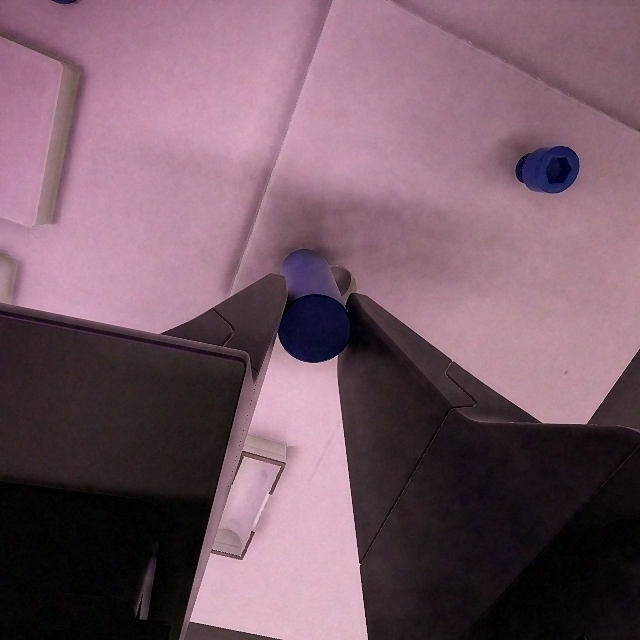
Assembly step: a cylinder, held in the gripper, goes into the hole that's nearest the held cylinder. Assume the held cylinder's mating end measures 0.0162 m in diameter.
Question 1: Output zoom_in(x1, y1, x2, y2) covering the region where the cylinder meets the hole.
zoom_in(230, 190, 420, 380)
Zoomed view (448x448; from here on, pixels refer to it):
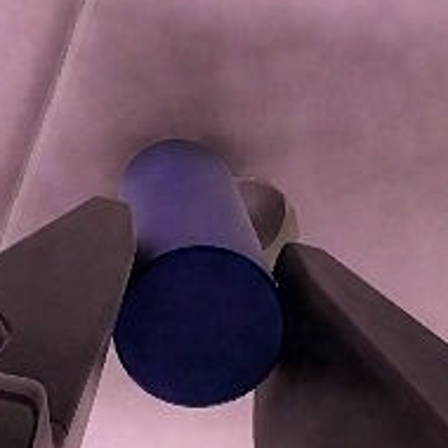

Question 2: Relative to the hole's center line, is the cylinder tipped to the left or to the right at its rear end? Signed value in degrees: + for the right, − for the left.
0.3

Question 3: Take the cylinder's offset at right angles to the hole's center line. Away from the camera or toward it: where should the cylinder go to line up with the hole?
Away from it

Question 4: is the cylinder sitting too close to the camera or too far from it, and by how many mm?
too close to the camera, 8.4 mm

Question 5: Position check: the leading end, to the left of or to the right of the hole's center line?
left

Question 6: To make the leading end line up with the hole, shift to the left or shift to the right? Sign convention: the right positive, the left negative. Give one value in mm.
7.3

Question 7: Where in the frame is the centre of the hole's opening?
[240, 235]

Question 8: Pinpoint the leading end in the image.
[177, 196]

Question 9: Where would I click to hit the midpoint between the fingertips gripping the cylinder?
[178, 266]

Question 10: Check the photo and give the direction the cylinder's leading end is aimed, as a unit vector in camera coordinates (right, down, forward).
[-0.07, -0.35, 0.94]

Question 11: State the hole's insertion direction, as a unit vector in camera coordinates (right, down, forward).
[-0.07, -0.35, 0.93]

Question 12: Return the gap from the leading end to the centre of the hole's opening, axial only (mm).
2.3 mm

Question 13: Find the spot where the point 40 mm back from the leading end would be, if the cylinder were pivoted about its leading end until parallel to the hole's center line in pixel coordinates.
[191, 294]

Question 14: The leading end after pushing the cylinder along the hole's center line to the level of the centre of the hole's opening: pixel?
[176, 192]
